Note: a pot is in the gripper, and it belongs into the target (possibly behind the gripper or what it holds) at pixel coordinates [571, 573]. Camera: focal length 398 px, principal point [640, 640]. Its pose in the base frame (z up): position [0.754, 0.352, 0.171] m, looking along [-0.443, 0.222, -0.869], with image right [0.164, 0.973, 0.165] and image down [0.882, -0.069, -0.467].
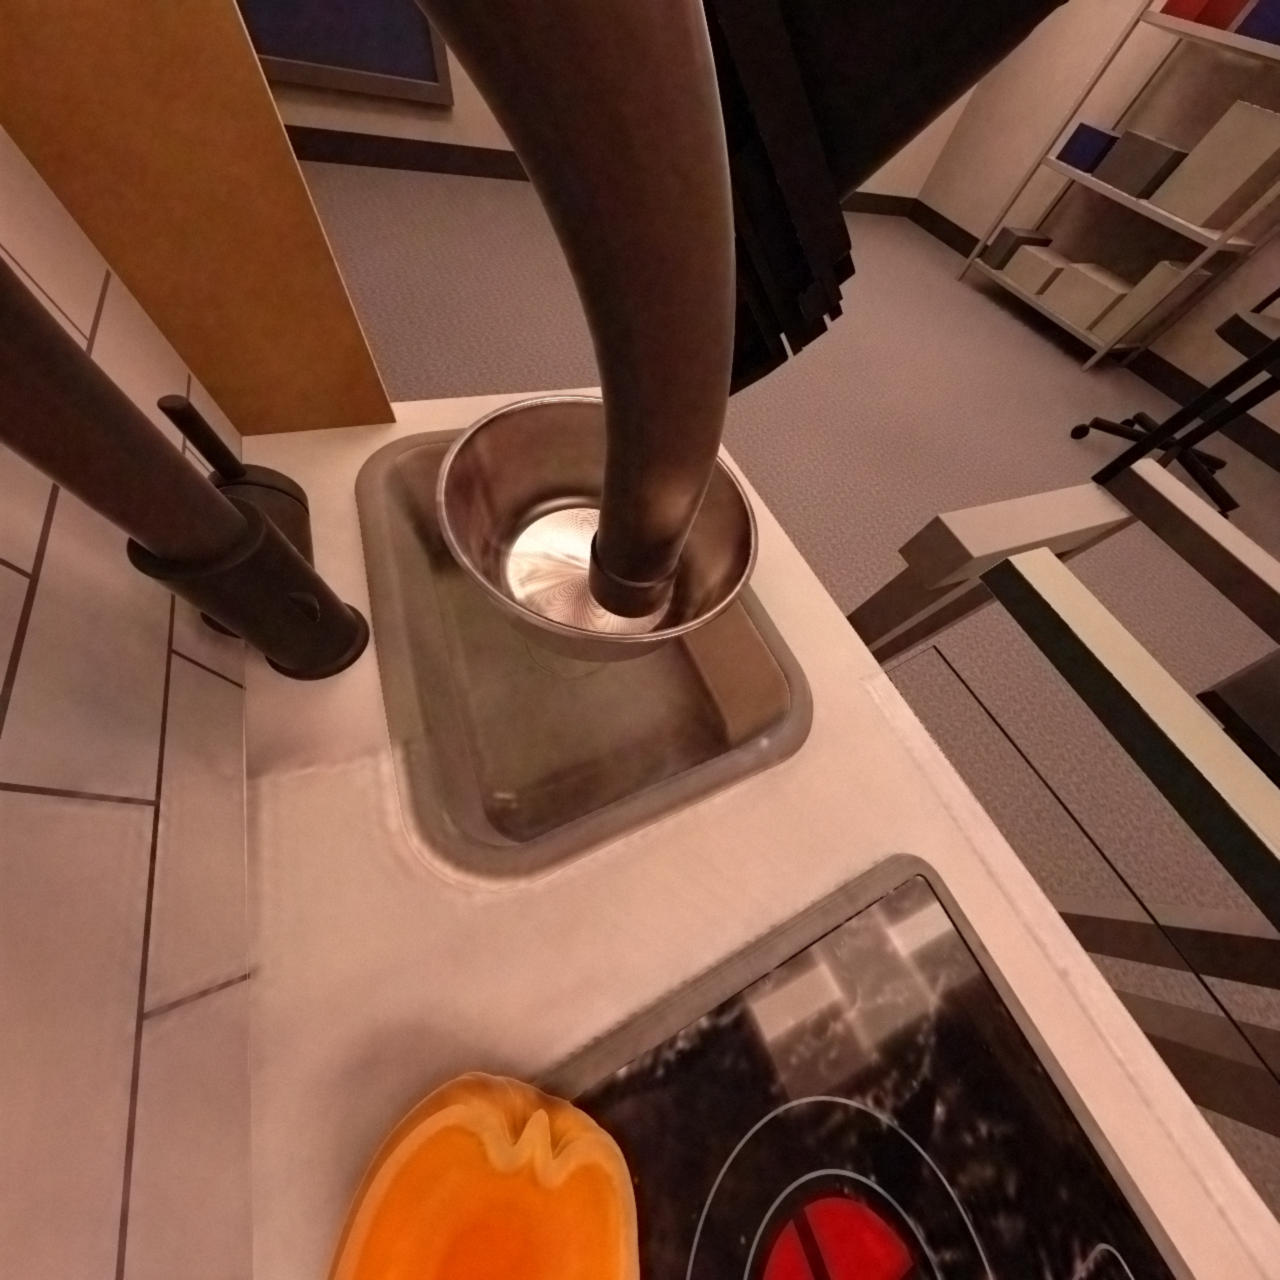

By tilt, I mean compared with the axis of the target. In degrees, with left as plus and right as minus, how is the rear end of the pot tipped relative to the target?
-4°

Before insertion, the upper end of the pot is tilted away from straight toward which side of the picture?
Right

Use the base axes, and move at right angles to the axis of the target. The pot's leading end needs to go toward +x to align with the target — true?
no

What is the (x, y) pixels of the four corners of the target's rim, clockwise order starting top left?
[364, 448], [632, 419], [815, 721], [449, 884]

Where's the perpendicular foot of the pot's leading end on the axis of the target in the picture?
[571, 561]

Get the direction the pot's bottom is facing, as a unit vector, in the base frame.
[-0.04, -0.06, -1.00]

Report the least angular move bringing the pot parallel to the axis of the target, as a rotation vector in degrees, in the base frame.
[3, -2, 0]

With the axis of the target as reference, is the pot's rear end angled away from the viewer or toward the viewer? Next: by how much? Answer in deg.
toward, 2°

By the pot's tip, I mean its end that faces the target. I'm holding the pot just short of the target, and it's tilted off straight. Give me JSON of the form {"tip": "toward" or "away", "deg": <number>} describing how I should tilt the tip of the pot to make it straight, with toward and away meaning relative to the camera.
{"tip": "toward", "deg": 2}

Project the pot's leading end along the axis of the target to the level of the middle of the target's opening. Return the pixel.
[593, 584]

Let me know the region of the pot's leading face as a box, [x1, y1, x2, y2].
[496, 500, 683, 657]

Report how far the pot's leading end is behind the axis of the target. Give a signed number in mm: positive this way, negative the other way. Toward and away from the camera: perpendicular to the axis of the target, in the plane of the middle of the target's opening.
-5

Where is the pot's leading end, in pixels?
[594, 571]

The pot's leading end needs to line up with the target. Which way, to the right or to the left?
left
